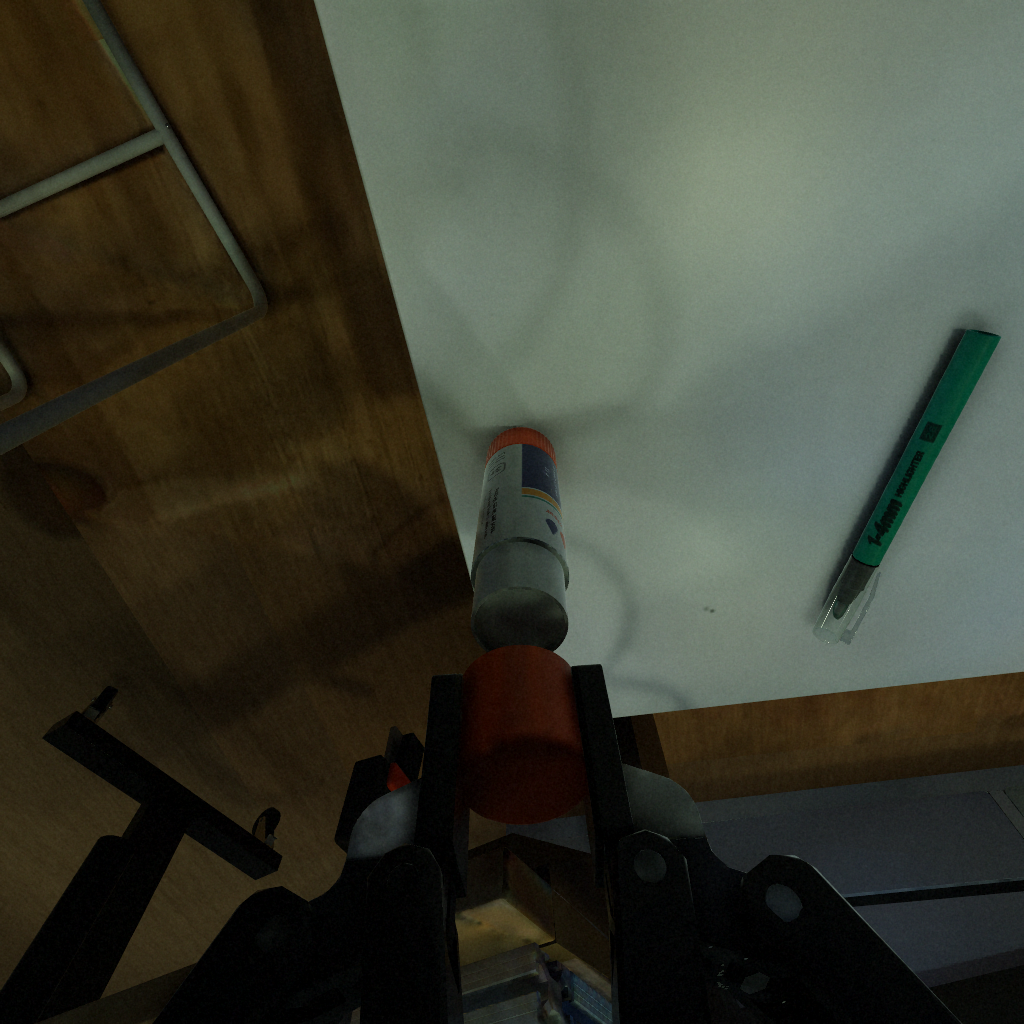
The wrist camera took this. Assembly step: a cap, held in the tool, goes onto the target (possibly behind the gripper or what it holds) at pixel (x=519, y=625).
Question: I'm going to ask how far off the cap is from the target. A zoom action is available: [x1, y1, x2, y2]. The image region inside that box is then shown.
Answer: [370, 490, 730, 850]
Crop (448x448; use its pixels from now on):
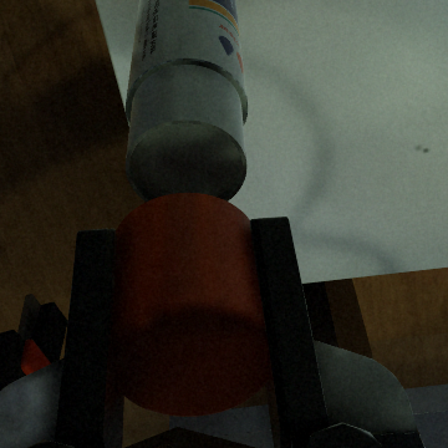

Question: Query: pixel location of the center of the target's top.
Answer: (186, 168)

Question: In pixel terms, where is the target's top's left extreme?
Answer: (124, 168)

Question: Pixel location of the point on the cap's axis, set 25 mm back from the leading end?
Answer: (192, 365)

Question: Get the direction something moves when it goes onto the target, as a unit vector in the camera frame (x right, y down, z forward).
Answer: [0.02, -0.50, 0.87]

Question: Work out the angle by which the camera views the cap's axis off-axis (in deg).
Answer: 45 deg

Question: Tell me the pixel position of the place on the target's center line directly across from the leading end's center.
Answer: (185, 213)

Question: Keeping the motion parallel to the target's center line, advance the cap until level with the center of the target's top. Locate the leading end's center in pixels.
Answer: (185, 202)

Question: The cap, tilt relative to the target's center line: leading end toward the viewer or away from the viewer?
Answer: away

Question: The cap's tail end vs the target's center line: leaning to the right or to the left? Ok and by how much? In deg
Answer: right, 3 deg

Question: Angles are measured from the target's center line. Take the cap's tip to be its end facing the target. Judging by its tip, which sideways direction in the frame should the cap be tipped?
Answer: Right

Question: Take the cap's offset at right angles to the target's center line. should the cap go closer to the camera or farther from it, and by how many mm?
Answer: closer to the camera, 8.8 mm

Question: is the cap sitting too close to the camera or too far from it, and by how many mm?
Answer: too far from the camera, 8.8 mm
